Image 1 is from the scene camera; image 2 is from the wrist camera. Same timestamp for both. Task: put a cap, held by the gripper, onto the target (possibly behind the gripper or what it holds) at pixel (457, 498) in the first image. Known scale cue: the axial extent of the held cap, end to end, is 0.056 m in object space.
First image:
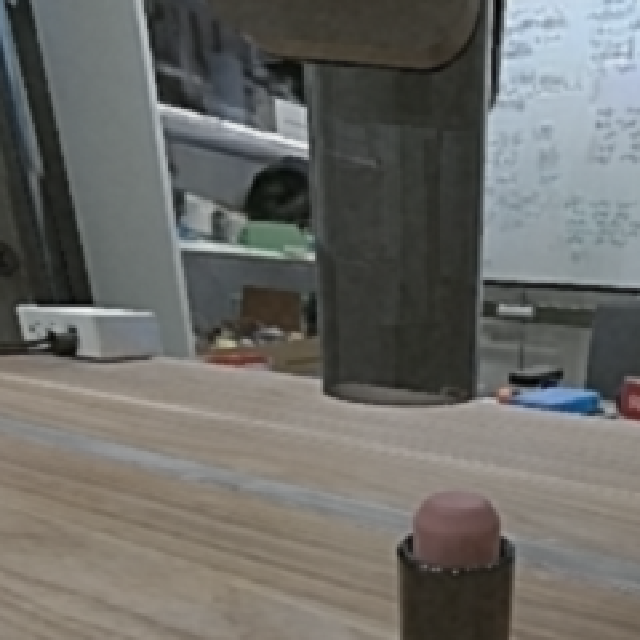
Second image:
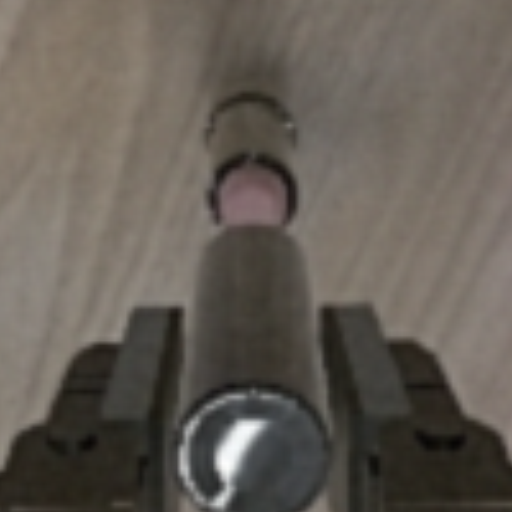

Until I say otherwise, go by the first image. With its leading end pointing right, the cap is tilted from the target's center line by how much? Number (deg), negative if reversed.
-1
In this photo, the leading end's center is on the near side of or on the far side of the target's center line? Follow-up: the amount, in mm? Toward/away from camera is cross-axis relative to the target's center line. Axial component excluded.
1.2 mm to the far side
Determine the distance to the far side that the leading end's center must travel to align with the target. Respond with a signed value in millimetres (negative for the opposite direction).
-1.2
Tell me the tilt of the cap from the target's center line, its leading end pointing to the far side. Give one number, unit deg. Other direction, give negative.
0
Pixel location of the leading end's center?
(401, 393)
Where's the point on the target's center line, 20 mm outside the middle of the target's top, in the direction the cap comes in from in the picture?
(460, 334)
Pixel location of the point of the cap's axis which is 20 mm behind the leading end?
(399, 202)
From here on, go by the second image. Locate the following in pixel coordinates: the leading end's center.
(253, 278)
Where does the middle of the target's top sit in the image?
(252, 210)
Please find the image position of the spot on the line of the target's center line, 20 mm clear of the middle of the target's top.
(254, 252)
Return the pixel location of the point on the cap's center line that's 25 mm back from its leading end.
(253, 344)
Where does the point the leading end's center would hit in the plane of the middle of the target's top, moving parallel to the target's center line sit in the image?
(252, 250)
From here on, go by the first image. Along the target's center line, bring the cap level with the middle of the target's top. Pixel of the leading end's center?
(403, 495)
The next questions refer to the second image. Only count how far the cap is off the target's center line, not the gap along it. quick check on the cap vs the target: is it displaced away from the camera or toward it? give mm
away from the camera, 7.1 mm
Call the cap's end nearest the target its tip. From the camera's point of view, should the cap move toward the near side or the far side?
Toward the near side.
